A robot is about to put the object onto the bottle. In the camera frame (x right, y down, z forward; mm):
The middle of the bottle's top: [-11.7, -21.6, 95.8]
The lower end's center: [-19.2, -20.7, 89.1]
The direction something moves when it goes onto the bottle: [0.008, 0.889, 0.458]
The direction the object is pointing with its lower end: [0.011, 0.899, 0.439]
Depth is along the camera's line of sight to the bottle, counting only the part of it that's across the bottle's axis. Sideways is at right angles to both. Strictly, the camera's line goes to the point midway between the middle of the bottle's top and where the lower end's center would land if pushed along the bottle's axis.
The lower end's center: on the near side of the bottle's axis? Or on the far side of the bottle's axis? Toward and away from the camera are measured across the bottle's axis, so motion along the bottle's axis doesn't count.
Near side

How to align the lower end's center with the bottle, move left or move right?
Right

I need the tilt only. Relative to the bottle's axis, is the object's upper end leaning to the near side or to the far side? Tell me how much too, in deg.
Far side, 1°
